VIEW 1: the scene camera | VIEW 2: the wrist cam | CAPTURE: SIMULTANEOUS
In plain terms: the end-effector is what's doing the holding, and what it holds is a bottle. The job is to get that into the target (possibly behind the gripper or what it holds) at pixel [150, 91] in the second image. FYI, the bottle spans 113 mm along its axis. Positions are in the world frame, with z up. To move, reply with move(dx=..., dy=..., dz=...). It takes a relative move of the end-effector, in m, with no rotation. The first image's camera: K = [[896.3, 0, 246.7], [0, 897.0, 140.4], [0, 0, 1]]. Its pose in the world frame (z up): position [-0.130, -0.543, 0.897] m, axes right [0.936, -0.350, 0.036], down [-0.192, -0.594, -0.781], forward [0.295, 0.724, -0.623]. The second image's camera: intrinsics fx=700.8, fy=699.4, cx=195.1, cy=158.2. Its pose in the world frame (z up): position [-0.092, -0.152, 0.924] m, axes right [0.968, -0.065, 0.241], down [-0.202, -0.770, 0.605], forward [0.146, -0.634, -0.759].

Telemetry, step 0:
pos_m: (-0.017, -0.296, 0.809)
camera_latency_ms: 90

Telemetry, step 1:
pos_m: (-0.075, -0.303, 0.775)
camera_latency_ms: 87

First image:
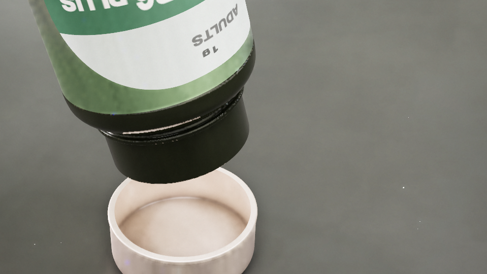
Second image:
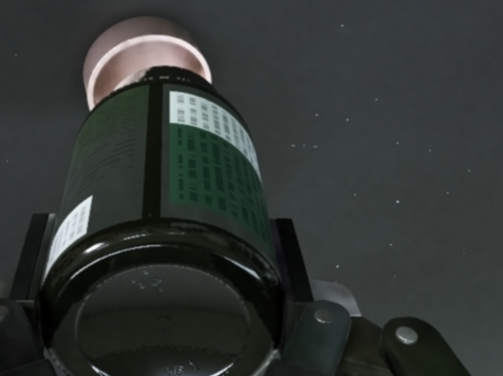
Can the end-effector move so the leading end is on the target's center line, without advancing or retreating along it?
move(dx=-0.001, dy=-0.004, dz=0.000)
